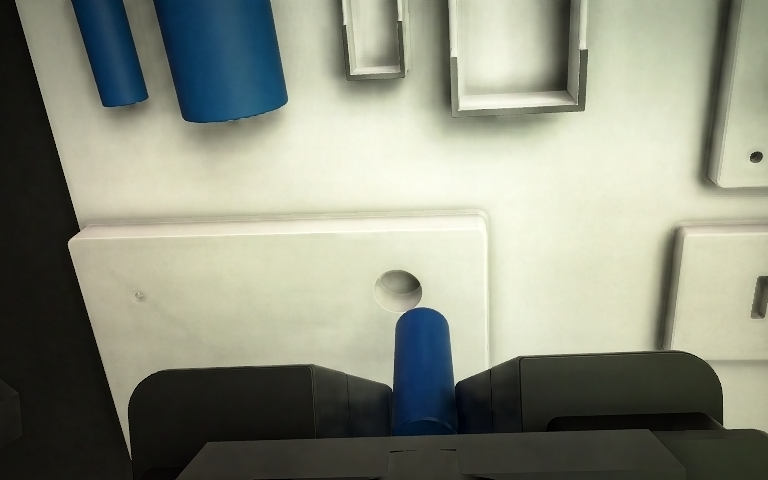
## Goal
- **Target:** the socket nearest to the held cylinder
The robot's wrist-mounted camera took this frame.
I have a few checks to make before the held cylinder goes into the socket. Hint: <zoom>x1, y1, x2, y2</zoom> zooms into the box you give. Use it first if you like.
<zoom>260, 140, 600, 480</zoom>
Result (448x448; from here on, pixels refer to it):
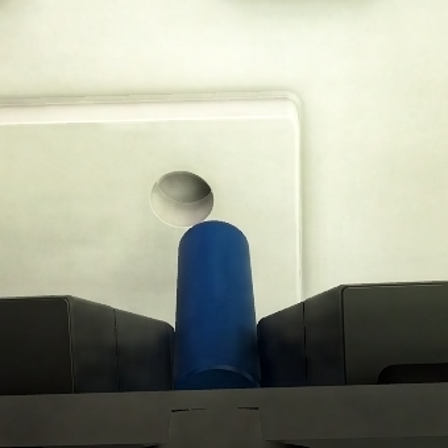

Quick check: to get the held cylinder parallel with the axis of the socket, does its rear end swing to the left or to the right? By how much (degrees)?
left, 3.9°

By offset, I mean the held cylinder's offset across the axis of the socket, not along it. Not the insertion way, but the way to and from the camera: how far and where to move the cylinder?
7.0 mm farther from the camera

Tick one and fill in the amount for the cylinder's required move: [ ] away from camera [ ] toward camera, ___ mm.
Away from camera, 7.0 mm

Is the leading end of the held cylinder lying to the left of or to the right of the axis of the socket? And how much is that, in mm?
right, 9.5 mm

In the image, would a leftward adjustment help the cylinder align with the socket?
Yes

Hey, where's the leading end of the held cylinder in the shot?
(213, 249)

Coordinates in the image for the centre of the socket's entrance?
(181, 199)

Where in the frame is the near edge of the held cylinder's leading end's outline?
(218, 219)

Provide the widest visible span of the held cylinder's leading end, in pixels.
71 px

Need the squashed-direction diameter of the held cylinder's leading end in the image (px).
60 px

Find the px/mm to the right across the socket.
3.8

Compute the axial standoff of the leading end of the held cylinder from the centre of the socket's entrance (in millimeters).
33.4 mm

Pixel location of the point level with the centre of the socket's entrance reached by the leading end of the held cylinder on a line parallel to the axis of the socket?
(220, 181)
